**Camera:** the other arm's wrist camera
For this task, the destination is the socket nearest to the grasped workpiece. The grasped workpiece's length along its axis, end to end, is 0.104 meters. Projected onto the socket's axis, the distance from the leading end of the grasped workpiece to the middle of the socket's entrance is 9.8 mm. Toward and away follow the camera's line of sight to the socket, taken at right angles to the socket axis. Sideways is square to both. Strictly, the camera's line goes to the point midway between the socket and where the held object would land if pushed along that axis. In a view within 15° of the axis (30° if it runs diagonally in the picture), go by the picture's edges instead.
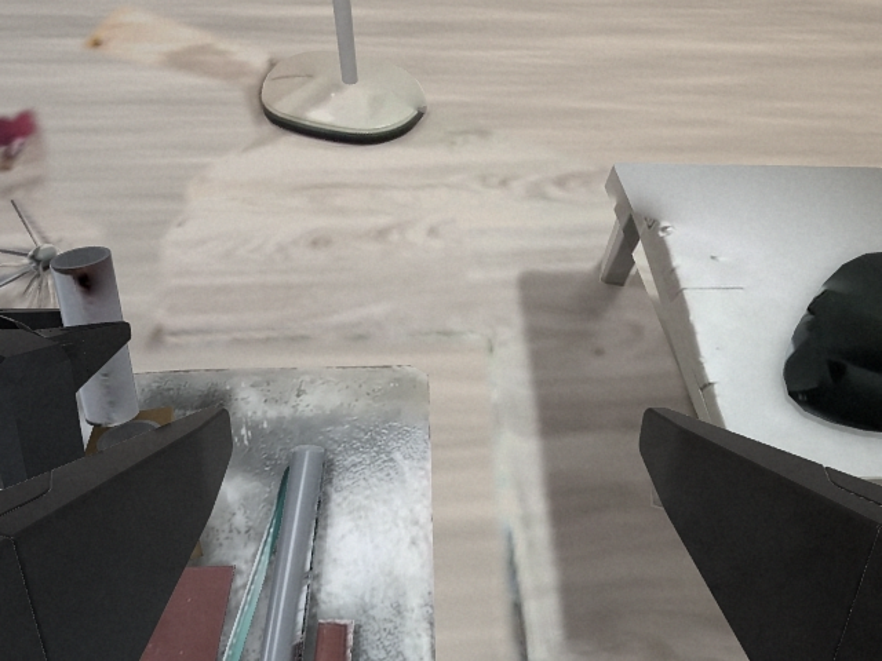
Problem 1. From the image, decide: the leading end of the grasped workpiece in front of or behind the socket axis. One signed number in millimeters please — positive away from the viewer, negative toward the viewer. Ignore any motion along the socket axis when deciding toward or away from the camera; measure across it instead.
+15.3

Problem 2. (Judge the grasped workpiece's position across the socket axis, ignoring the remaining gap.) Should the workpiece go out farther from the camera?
No
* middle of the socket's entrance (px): [129, 436]
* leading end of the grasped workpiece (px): [112, 414]
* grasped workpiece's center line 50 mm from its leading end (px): [97, 341]
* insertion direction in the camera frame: [-0.06, 0.93, 0.37]
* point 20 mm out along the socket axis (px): [124, 408]
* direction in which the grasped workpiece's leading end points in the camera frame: [-0.07, 0.92, 0.38]
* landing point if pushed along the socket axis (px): [115, 427]
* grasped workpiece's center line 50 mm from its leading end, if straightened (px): [98, 341]
